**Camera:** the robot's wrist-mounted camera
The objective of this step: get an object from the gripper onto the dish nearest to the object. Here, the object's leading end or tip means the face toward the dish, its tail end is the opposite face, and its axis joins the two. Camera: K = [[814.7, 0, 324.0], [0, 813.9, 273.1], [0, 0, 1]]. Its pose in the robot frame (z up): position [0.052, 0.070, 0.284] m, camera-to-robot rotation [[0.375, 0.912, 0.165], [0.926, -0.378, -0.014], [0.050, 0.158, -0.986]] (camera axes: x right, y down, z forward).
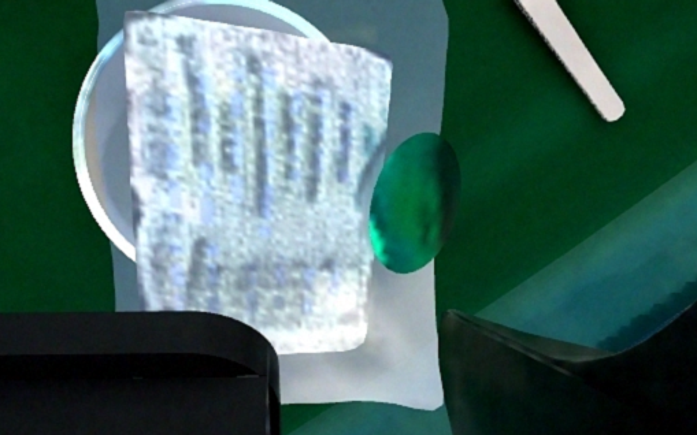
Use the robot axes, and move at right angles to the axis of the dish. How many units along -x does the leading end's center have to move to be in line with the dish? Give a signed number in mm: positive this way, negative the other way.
4
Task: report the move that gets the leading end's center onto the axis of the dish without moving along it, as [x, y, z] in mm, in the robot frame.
[-4.1, -13.2, 0.0]
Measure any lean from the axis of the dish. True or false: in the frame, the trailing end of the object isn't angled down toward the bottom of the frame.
True
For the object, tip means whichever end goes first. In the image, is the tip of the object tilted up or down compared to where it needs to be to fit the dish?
down
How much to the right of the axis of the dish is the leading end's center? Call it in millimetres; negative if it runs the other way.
14
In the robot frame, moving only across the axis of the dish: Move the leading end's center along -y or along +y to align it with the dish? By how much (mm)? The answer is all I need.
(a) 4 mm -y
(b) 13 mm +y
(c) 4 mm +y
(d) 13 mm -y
d
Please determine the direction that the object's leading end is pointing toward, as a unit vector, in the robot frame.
[0.13, -0.04, -0.99]
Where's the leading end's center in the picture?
[277, 140]
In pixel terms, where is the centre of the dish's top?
[222, 145]
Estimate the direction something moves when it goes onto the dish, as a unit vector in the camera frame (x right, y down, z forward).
[-0.05, -0.16, 0.99]
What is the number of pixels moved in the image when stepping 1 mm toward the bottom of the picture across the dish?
4.1
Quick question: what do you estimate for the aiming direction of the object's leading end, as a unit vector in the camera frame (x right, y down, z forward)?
[-0.04, -0.02, 1.00]
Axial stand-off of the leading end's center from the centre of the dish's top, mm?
Can't tell exactly from nearly end-on: about 18 to 39 mm. A side view would help.
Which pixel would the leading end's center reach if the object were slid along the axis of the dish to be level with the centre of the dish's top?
[278, 141]
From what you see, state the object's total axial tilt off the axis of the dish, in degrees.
8°
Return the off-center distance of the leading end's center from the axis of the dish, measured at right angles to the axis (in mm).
14 mm
